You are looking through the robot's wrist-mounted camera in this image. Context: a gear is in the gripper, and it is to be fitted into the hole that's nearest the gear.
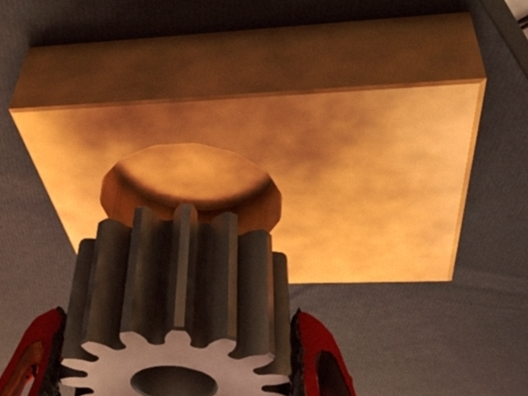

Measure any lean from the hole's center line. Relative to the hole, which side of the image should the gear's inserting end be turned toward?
Right
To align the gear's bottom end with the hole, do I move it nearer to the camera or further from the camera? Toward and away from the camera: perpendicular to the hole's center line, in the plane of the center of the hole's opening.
further
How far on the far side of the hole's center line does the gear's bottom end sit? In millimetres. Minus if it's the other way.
-15.9
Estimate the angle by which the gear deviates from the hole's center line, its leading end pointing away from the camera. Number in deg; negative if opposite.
0
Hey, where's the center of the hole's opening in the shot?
(190, 204)
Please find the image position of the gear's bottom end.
(181, 266)
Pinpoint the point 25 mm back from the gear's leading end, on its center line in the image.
(174, 383)
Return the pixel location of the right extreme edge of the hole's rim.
(282, 213)
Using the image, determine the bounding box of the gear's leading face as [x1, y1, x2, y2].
[77, 202, 287, 317]
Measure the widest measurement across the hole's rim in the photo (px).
182 px
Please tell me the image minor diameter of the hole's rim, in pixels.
111 px
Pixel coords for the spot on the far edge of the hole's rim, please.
(185, 255)
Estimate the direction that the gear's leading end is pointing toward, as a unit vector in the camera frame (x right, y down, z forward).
[0.07, -0.76, 0.64]
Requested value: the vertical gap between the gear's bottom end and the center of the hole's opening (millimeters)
27.9 mm
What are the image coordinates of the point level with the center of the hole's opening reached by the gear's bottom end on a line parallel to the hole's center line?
(191, 161)
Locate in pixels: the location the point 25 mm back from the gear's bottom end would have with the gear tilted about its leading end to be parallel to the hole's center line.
(170, 382)
